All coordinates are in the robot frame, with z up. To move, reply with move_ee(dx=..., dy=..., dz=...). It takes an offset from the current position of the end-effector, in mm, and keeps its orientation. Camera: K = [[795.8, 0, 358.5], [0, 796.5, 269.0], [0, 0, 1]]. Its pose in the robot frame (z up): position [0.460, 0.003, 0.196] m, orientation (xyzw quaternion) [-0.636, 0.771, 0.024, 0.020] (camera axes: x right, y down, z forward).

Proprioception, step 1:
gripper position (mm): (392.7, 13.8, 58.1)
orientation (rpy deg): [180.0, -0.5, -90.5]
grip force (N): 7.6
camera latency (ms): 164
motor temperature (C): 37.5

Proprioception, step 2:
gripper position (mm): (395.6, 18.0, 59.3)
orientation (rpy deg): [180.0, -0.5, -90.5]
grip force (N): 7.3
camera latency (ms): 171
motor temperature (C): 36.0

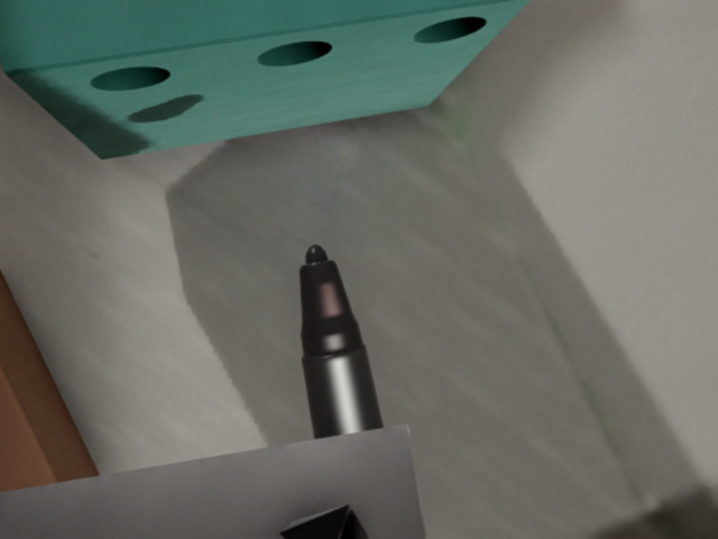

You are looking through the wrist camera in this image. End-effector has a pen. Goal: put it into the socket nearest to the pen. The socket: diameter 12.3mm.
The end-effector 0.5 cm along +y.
move_ee(dx=0.0, dy=5.0, dz=0.0)
